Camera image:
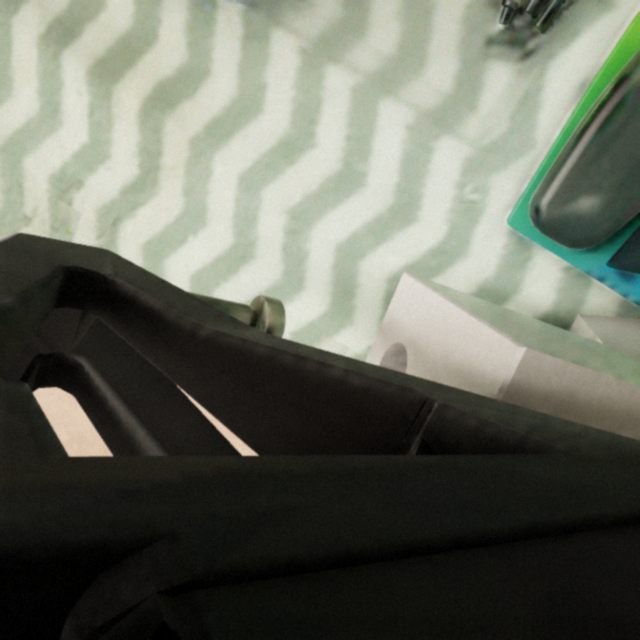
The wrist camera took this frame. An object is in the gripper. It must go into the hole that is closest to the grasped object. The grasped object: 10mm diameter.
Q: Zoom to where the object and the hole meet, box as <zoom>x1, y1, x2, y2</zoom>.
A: <zoom>190, 170, 470, 450</zoom>
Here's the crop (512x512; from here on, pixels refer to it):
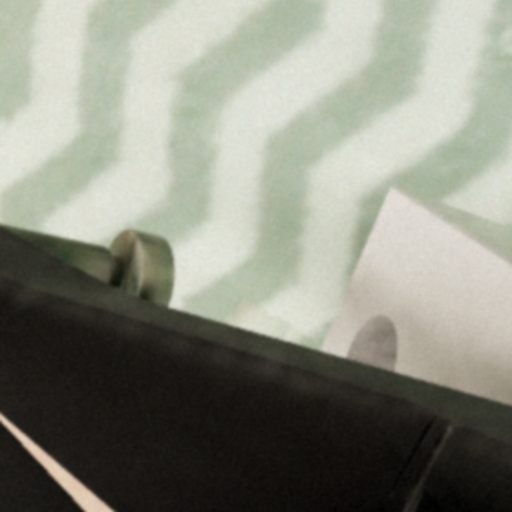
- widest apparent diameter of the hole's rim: 109 px
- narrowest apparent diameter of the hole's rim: 50 px
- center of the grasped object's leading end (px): x=156, y=286
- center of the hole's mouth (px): x=368, y=367

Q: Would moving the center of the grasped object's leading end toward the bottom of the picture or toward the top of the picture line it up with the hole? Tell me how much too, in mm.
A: down, 1.6 mm

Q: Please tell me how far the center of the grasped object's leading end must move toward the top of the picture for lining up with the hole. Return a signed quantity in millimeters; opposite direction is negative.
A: -1.6

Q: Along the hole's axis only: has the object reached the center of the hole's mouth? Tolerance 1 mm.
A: no

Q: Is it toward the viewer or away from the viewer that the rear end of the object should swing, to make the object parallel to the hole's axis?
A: away

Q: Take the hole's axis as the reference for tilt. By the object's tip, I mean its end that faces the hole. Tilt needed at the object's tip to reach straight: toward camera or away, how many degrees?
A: Toward, 11°

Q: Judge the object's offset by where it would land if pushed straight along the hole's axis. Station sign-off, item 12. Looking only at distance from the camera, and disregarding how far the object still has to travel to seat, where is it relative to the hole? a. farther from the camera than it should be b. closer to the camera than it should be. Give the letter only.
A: a

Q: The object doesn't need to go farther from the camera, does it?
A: No, it doesn't.
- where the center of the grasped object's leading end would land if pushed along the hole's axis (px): x=369, y=351
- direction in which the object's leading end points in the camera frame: [0.84, 0.18, 0.51]
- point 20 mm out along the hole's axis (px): x=194, y=315
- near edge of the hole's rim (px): x=393, y=375
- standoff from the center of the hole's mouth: 24.5 mm
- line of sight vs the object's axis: 64°
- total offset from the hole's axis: 1.8 mm
